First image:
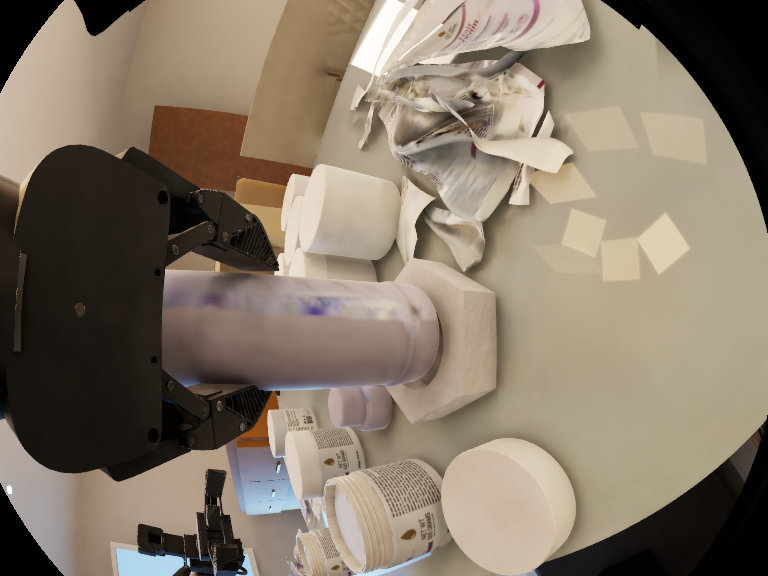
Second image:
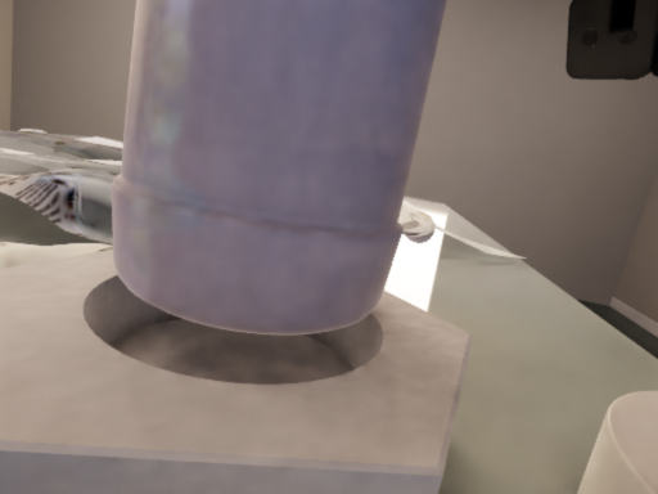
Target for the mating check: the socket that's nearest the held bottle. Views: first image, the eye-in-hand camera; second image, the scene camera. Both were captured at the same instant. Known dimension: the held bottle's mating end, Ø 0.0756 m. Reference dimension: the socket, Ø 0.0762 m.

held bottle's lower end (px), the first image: [411, 333]
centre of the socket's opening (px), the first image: [411, 341]
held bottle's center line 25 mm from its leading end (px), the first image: [383, 333]
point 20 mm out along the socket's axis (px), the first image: [389, 342]
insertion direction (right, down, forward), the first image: [0.87, 0.07, 0.49]
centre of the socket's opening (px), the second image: [244, 306]
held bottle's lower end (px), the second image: [252, 285]
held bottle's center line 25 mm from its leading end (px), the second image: [266, 200]
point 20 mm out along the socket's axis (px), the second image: [255, 235]
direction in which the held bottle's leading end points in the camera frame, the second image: [-0.19, 0.96, 0.22]
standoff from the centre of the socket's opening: 3.3 mm
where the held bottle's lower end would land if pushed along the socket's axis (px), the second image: [251, 296]
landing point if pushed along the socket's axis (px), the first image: [415, 333]
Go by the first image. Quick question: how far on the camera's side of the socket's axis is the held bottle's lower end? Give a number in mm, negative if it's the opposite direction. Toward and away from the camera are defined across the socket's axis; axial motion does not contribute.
5.7
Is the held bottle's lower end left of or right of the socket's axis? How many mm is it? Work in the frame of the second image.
right, 1.4 mm
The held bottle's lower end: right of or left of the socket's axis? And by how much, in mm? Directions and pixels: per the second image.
right, 1.4 mm
